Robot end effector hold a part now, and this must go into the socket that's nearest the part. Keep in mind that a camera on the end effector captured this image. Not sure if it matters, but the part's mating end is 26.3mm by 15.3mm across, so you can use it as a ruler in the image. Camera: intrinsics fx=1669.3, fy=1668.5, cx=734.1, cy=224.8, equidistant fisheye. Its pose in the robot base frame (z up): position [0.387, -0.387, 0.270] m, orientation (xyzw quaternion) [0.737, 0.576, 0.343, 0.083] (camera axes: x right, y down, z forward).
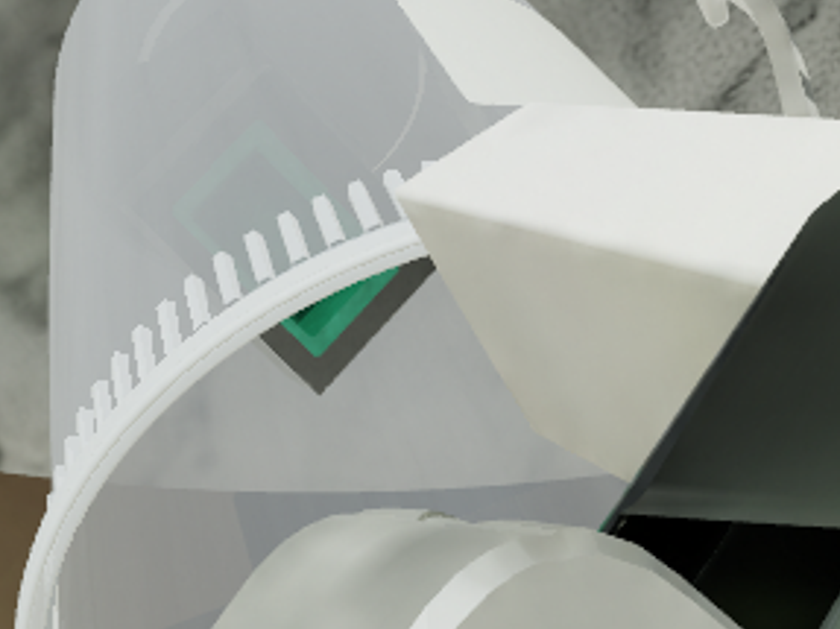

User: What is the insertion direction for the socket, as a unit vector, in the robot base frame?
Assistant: [0.42, -0.19, -0.89]
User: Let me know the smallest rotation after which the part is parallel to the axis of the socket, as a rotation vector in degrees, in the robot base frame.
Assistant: [-1, -1, -1]
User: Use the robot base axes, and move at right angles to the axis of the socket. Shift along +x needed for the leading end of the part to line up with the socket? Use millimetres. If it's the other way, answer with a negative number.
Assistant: 6
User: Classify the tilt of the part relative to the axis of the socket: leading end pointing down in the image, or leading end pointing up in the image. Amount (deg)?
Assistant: 1° up
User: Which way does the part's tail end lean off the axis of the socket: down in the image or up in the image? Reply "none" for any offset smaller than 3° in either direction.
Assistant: none
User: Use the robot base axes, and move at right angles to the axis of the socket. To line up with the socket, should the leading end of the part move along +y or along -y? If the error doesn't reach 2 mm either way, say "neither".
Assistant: +y
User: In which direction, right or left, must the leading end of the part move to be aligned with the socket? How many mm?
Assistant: 5 mm right
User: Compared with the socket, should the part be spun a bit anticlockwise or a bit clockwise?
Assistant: anticlockwise
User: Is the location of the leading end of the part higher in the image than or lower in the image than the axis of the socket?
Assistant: Higher
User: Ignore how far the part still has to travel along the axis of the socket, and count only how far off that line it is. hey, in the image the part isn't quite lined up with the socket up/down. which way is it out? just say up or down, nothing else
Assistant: up
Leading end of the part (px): [531, 269]
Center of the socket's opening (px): [287, 239]
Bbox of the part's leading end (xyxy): [389, 99, 664, 435]
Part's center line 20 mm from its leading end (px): [624, 296]
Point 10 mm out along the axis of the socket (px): [304, 244]
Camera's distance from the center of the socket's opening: 25.6 cm
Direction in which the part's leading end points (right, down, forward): [-0.47, -0.08, 0.88]
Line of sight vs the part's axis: 22°
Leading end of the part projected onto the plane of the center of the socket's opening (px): [253, 206]
